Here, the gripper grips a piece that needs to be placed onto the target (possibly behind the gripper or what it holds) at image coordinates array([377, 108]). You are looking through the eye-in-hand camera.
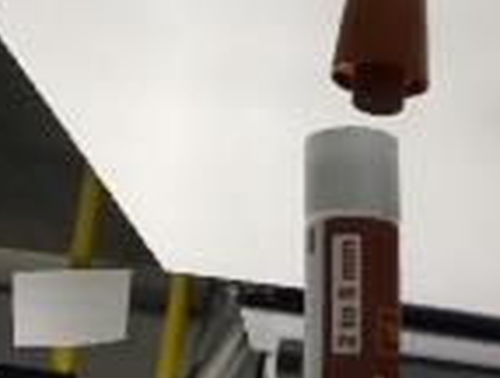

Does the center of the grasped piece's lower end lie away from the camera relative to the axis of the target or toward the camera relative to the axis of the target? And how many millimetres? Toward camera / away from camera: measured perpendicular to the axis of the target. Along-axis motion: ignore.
away, 1.1 mm
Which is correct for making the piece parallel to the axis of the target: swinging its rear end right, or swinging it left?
left
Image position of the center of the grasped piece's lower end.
(351, 142)
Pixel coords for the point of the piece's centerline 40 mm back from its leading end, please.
(352, 355)
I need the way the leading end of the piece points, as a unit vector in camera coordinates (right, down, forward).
[0.04, -0.99, 0.13]
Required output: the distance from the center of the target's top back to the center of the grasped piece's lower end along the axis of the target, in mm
7.0 mm
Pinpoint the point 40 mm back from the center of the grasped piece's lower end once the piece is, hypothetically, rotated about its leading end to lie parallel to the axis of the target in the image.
(326, 354)
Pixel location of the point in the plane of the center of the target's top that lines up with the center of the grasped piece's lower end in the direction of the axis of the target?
(355, 107)
